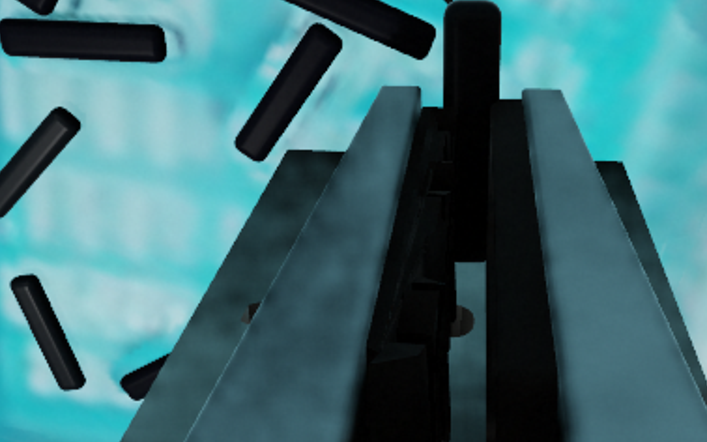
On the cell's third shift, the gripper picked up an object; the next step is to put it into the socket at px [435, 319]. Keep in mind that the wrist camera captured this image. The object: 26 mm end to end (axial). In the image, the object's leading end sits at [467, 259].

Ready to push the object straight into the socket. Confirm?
Not yet. Shift the object 3.4 mm left and 7.1 mm farther from the camera. Then guide it straight in.
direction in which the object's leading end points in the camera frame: [-0.02, 0.86, 0.50]
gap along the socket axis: 11.9 mm
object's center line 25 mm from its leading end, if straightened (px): [476, 13]
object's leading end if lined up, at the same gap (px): [437, 229]
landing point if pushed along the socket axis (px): [464, 354]
